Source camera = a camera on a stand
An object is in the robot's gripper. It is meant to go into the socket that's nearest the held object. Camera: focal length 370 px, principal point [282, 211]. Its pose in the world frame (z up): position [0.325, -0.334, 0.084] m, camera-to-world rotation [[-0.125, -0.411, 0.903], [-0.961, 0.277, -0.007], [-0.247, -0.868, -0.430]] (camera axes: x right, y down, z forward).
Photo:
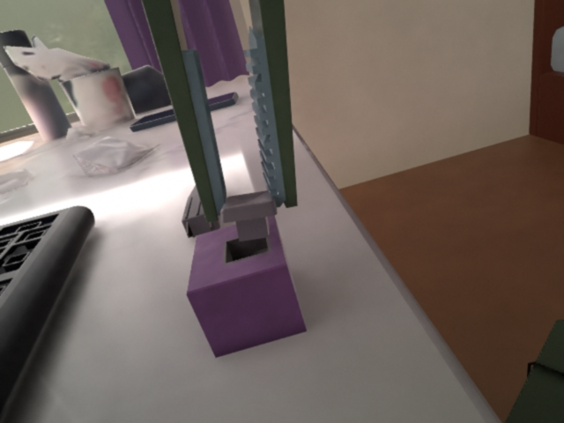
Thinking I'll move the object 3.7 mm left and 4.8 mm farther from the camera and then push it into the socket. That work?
Not yet. Tilt the object's top 8° left and 9° closer to the camera, pivoting on its lower end. Turn it 4° counterclockwise, as seen from its top. Then make that move, and guide it straight in.

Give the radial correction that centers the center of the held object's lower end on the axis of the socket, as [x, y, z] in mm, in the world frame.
[4.3, 4.2, 0.0]

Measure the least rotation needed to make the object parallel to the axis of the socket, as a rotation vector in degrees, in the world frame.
[-7, -9, 0]

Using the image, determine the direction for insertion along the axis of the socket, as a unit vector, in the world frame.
[0.00, 0.00, -1.00]

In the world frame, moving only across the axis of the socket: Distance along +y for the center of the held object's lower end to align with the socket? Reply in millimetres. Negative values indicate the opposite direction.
4.2

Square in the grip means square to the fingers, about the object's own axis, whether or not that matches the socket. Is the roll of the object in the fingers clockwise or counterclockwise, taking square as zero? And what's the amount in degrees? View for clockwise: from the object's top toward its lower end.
Clockwise, 7°
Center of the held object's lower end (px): [254, 234]
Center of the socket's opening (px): [246, 246]
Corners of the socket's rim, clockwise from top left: [226, 241], [264, 230], [268, 250], [225, 263]
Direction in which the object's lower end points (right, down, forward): [0.15, 0.95, 0.27]
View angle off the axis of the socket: 61°
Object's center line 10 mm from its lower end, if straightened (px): [245, 205]
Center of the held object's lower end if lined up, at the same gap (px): [241, 231]
